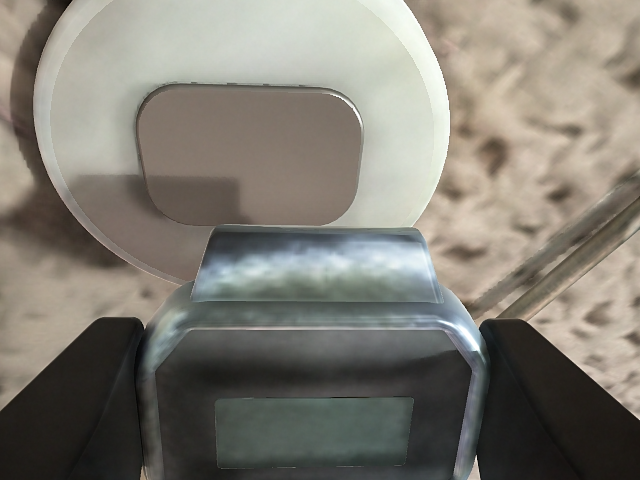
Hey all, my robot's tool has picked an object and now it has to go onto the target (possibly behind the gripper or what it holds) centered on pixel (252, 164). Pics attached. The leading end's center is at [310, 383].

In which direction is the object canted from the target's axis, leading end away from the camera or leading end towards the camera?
Away
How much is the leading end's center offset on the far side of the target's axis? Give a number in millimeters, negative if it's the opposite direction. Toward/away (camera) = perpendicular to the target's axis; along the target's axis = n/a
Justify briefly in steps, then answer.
Leading end at [310, 383], target at [252, 164]
Gap along the axis ≈ 28.6 mm
Pushed straight on, it lands at [301, 219]
Its miss has a component of 54.5 px away from the camera
Scale that way ≈ 5.63 px/mm
Offset = 54.5 / 5.63 = 9.7 mm
So: +9.7
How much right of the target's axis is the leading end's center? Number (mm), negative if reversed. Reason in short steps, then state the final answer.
Leading end at [310, 383], target at [252, 164]
Gap along the axis ≈ 28.6 mm
Pushed straight on, it lands at [301, 219]
Its miss has a component of 48.9 px right
Scale that way ≈ 7.02 px/mm
Offset = 48.9 / 7.02 = 7.0 mm
So: +7.0
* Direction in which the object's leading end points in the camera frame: [-0.06, -0.40, 0.91]
